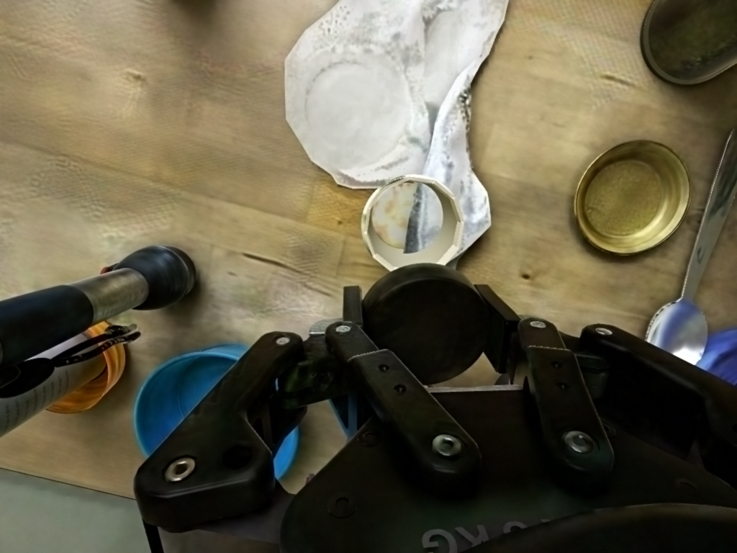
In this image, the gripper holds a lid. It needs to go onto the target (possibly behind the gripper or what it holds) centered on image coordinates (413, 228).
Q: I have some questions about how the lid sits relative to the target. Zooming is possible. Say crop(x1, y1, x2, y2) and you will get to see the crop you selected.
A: crop(190, 133, 610, 553)
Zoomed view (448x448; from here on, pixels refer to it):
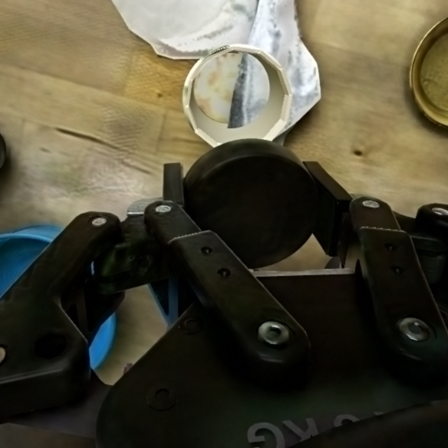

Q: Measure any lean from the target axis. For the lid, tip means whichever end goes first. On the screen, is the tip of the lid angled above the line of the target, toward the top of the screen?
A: Yes

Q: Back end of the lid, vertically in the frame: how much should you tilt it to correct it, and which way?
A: 14°, up

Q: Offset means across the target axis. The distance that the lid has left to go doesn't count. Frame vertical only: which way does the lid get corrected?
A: Toward the top

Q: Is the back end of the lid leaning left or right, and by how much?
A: Right, 5°

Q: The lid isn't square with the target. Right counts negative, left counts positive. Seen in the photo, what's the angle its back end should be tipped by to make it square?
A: 5°
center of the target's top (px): [238, 101]
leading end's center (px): [245, 196]
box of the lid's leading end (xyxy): [179, 138, 309, 248]
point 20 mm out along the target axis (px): [243, 106]
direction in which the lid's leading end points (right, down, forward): [-0.07, -0.44, 0.90]

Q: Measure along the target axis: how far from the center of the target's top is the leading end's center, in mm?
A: Hard to tell when looking along the axis: probably 6 to 25 mm. A look from the side would settle it.
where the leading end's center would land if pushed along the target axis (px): [240, 182]
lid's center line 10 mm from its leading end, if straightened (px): [247, 205]
